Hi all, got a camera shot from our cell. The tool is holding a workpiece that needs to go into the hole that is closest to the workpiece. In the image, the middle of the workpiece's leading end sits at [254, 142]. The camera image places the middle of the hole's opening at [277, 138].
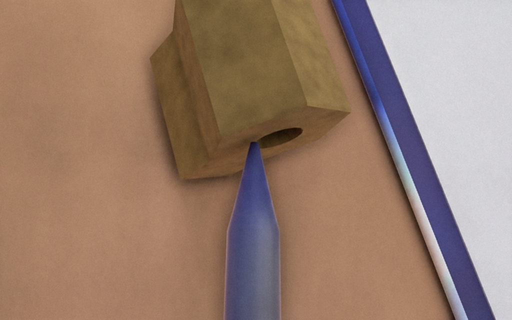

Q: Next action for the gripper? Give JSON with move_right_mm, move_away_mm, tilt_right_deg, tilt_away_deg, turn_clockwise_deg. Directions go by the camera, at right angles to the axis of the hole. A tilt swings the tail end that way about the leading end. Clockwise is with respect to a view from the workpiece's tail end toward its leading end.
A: {"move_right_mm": 4.4, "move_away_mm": 5.7, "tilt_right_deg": 17, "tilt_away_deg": 0, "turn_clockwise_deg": 0}
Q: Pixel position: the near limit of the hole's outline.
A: [276, 131]
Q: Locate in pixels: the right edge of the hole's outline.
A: [303, 130]
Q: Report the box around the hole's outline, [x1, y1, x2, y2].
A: [252, 127, 302, 148]
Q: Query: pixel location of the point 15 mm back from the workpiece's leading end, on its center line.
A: [253, 226]
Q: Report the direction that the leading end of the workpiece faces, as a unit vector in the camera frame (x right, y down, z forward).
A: [0.01, -0.98, 0.20]
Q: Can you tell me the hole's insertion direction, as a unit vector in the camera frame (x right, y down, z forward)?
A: [-0.29, -0.93, 0.22]
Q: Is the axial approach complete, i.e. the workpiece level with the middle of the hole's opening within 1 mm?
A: yes
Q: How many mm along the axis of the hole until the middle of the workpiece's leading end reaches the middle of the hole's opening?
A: 0.9 mm
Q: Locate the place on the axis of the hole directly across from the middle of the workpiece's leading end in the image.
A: [279, 143]
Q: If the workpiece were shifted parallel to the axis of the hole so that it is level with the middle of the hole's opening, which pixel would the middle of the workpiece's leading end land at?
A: [253, 138]
